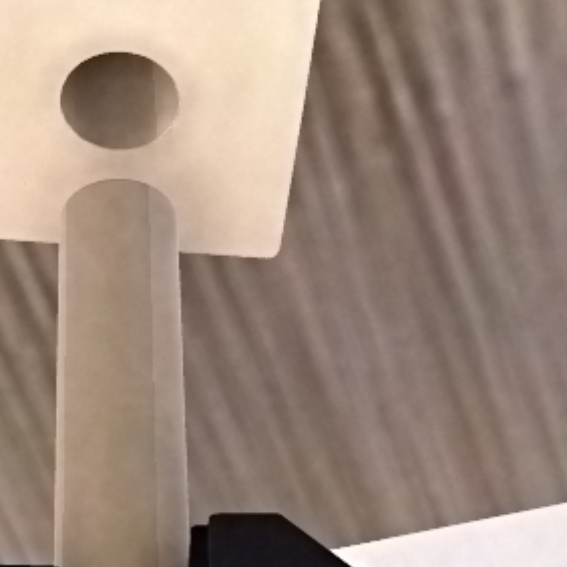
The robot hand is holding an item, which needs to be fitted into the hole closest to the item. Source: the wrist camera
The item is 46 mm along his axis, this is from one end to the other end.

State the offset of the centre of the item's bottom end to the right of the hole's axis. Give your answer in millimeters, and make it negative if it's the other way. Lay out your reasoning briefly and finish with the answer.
Leading end at (118, 216), hole at (119, 102)
Gap along the axis ≈ 15.2 mm
Pushed straight in, it lands at (114, 99)
Its miss has a component of 5.2 px to the left
Scale that way ≈ 12.62 px/mm
Offset = 5.2 / 12.62 = 0.4 mm
=> -0.4
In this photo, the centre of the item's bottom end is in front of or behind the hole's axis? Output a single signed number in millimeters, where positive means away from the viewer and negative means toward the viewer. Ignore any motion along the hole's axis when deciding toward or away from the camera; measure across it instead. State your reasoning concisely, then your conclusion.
Leading end at (118, 216), hole at (119, 102)
Gap along the axis ≈ 15.2 mm
Pushed straight in, it lands at (114, 99)
Its miss has a component of 3.0 px toward the viewer
Scale that way ≈ 10.4 px/mm
Offset = 3.0 / 10.4 = 0.3 mm
=> -0.3
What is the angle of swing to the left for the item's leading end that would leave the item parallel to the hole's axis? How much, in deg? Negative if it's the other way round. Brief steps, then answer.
Leading end at (118, 216)
20 mm back along its center line: (120, 436)
If it were straight, that would be at (124, 401)
The difference has a component of 5.7 px to the left
At about 15.12 px/mm, that's 5.7 / 15.12 = 0.4 mm
Its rear end leans asin(0.4 / 20) = 1° that way, so its leading end points to the right
=> 1
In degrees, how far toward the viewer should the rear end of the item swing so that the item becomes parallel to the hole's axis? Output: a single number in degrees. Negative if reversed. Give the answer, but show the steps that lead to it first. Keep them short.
Leading end at (118, 216)
20 mm back along its center line: (120, 436)
If it were straight, that would be at (124, 401)
The difference has a component of 38.7 px away from the viewer
At about 11.34 px/mm, that's 38.7 / 11.34 = 3.4 mm
Its rear end leans asin(3.4 / 20) = 10° that way, so its leading end points toward the viewer
=> 10
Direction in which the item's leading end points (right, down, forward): [0.05, -0.66, 0.75]
